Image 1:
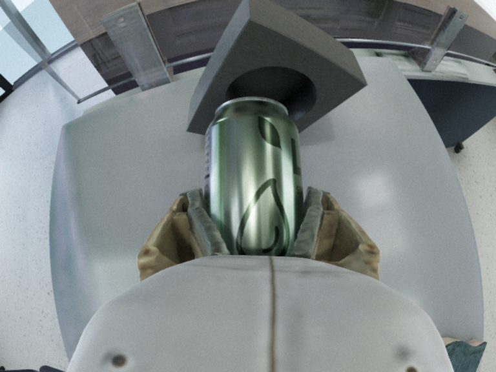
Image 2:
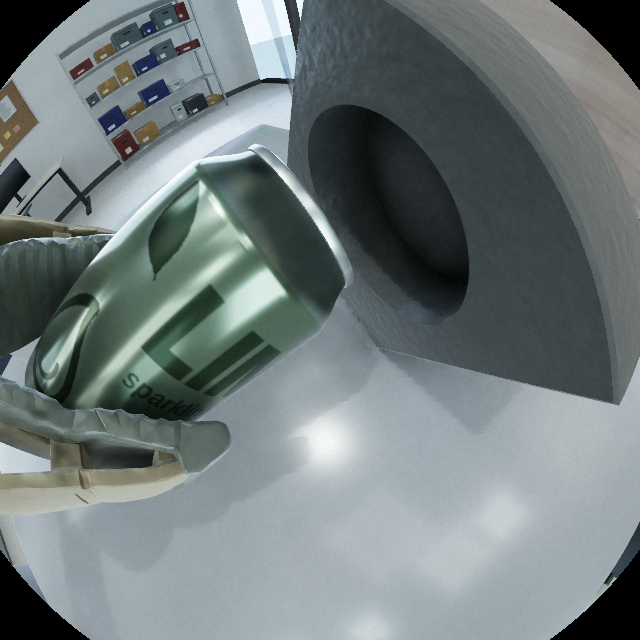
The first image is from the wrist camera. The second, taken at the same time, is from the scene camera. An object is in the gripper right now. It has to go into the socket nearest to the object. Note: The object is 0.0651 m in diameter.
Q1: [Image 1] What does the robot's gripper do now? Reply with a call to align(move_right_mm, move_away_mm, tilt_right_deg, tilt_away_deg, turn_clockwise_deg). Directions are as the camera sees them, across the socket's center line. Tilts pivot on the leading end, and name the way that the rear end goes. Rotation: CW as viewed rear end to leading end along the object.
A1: align(15.7, 1.7, 1, -9, 0)
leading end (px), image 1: [251, 115]
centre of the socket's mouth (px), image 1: [271, 100]
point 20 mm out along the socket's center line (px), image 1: [273, 121]
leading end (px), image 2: [302, 214]
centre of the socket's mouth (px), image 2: [371, 223]
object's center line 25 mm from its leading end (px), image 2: [237, 262]
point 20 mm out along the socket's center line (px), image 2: [314, 254]
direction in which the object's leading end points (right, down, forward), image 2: [0.81, -0.59, -0.02]
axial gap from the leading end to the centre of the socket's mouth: 14.6 mm
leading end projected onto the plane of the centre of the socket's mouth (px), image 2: [340, 195]
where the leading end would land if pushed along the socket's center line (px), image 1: [250, 100]
